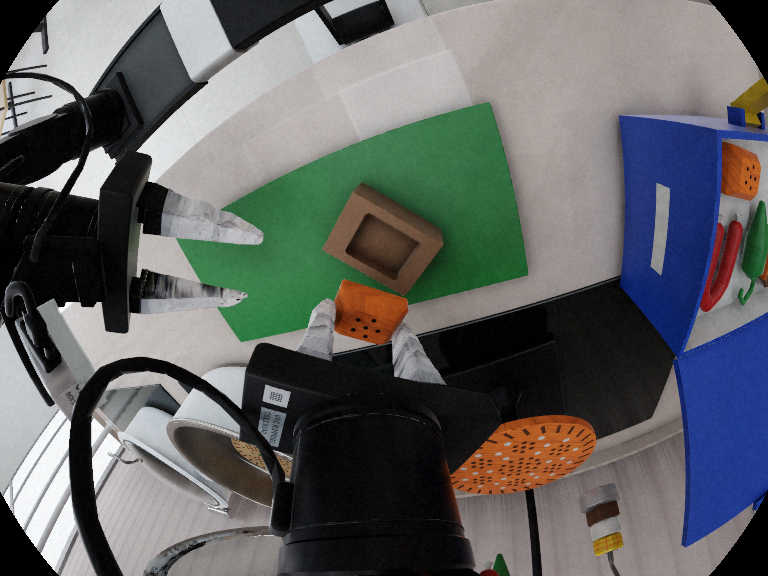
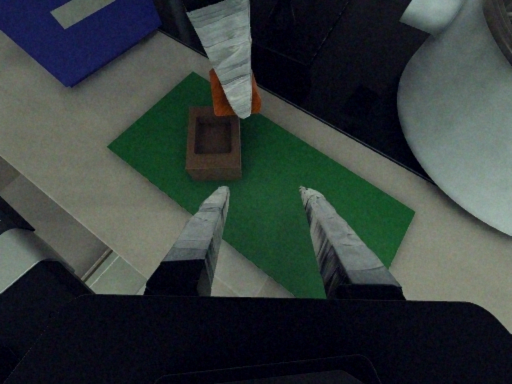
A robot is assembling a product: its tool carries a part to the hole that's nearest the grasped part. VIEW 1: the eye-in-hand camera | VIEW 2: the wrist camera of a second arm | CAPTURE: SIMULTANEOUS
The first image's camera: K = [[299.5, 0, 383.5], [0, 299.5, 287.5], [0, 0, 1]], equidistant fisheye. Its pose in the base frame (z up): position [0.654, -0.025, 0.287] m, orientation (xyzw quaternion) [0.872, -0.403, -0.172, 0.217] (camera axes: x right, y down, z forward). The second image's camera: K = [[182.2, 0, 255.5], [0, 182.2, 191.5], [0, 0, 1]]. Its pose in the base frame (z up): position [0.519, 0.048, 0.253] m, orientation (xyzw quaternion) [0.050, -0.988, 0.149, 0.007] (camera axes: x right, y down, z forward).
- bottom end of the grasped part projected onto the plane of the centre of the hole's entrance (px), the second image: (237, 126)
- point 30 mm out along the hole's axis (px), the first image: (375, 267)
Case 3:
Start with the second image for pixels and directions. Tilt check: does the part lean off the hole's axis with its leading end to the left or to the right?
left
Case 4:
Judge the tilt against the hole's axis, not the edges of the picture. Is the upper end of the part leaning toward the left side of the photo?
No
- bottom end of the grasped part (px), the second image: (234, 98)
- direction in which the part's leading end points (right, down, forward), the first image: [0.00, -0.63, 0.78]
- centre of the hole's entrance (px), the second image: (213, 134)
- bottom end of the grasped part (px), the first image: (367, 306)
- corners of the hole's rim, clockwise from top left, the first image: (367, 211), (422, 244), (395, 281), (344, 252)
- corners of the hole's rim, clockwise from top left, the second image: (195, 116), (231, 115), (231, 153), (194, 154)
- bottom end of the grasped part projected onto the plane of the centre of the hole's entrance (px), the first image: (375, 278)
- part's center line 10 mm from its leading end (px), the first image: (366, 317)
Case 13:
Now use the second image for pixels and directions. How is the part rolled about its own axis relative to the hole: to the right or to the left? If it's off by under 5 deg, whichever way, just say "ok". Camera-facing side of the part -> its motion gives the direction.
right
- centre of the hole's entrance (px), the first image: (382, 248)
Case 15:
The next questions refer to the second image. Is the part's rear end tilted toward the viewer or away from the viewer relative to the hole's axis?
away
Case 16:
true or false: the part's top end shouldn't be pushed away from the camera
true
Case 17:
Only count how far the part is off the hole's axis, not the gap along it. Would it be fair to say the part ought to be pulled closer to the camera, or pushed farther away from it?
pulled
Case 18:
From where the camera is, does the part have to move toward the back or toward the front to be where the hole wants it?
front
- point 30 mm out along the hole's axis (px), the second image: (206, 113)
